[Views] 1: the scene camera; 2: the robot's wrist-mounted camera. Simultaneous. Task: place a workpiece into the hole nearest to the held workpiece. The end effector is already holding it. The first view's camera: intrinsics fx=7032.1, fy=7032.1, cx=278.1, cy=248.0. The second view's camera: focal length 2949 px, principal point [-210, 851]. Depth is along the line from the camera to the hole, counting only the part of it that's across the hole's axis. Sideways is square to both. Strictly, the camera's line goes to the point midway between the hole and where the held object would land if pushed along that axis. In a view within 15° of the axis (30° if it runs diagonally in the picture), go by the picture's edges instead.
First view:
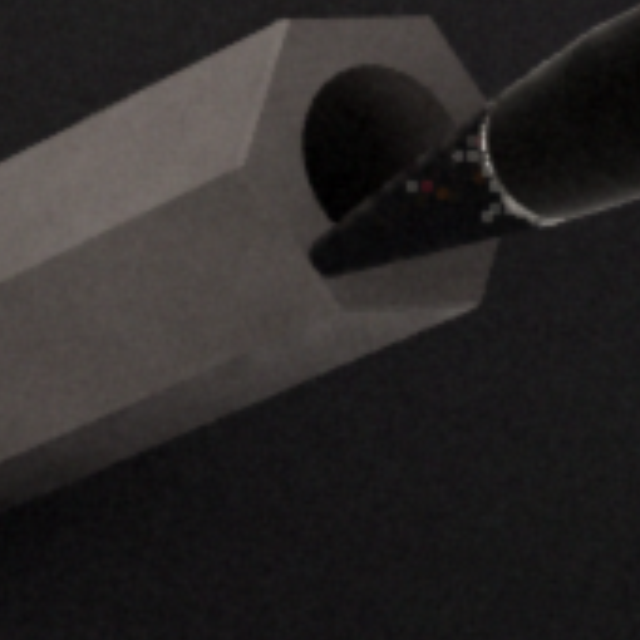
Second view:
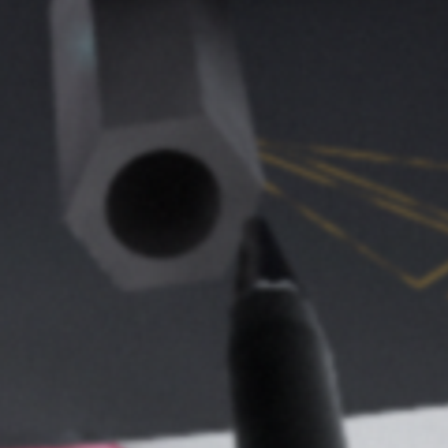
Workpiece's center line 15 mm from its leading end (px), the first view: [487, 179]
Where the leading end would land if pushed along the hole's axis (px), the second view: [253, 219]
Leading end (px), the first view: [325, 258]
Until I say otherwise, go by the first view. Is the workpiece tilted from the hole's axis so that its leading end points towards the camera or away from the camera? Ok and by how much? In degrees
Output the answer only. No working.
0°
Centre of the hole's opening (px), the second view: [163, 205]
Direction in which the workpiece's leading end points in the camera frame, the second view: [0.06, -0.58, 0.81]
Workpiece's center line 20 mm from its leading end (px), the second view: [270, 323]
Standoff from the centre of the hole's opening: 2 mm
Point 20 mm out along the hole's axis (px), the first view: [606, 56]
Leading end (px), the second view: [254, 227]
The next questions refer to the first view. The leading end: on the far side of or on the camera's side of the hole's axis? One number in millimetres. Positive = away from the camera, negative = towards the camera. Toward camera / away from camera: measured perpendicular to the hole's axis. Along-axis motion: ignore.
-8
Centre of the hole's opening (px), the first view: [385, 160]
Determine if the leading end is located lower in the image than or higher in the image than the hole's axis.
Lower
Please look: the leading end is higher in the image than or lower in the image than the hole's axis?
Lower
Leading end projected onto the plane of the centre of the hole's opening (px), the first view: [306, 266]
